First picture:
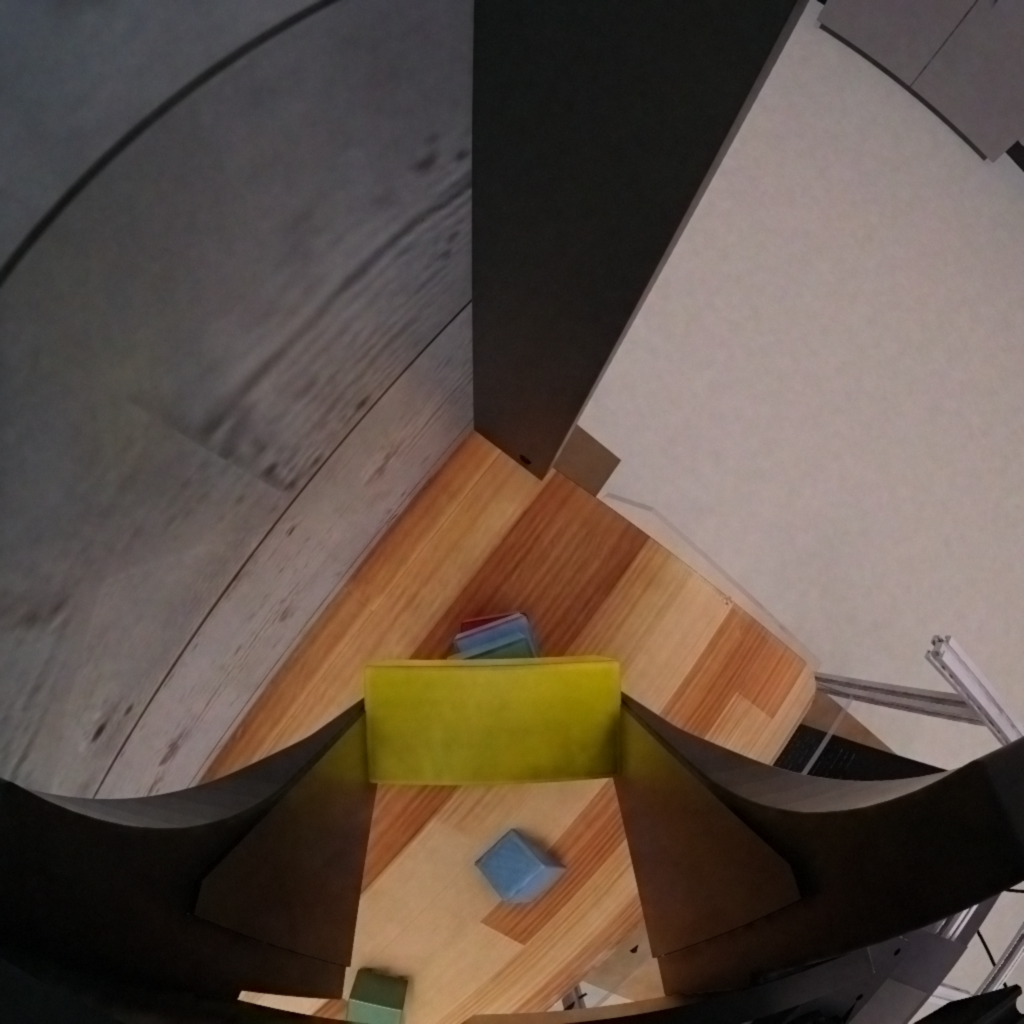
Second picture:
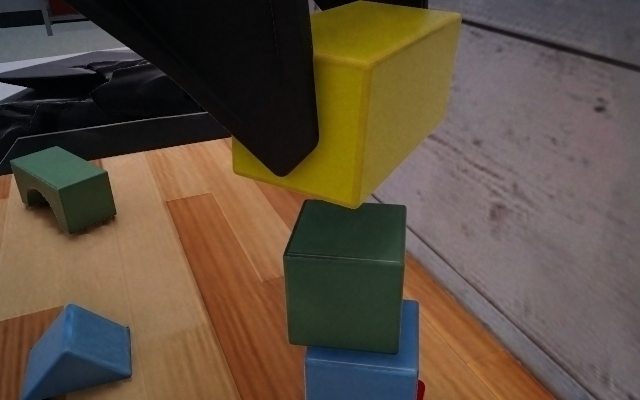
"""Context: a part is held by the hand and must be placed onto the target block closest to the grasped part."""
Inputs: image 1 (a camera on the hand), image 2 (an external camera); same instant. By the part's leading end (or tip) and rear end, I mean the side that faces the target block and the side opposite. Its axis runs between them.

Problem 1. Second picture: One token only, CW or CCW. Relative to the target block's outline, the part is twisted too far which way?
CW
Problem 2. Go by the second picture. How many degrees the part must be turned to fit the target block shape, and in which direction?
18.6° counterclockwise
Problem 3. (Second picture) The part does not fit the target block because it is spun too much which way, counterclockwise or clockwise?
clockwise
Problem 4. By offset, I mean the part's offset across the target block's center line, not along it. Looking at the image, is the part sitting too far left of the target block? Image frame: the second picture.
No
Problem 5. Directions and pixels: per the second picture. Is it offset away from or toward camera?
Away
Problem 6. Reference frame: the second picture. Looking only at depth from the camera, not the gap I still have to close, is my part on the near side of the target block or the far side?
It's on the far side.
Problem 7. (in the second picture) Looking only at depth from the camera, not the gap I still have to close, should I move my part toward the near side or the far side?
Toward the near side.
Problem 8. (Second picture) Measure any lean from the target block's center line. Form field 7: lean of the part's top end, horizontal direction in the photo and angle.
Right, 3.9°
